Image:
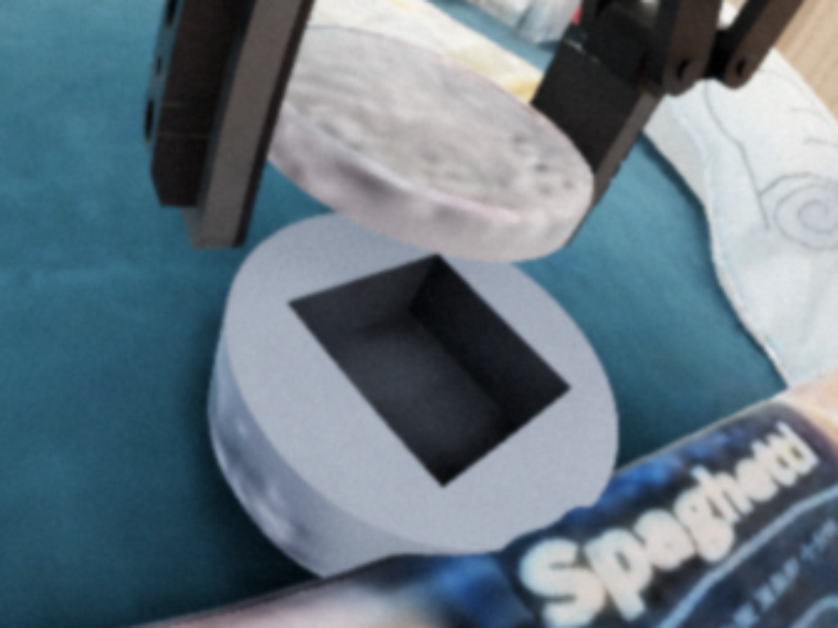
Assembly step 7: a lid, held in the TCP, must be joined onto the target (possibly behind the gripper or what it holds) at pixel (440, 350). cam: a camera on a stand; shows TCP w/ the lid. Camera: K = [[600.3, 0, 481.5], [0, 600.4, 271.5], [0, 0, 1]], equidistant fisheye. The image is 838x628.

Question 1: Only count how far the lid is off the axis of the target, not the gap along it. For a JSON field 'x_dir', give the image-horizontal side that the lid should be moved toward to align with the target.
right

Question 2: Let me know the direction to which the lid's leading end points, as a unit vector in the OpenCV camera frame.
[-0.44, 0.72, 0.53]

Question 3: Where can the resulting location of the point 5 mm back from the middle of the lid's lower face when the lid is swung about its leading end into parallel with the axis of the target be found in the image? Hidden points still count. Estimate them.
(427, 112)

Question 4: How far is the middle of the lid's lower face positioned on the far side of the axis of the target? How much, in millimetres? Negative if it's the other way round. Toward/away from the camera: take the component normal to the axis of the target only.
28.8

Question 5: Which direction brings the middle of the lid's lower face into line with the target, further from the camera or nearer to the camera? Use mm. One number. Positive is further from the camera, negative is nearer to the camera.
-28.8

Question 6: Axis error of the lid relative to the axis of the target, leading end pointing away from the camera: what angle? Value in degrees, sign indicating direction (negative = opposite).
-1

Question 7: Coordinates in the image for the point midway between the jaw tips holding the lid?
(391, 208)

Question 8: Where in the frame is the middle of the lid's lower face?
(415, 137)

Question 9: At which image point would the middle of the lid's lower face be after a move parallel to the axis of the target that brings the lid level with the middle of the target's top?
(386, 197)

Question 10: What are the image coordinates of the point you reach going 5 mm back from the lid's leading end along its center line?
(427, 112)
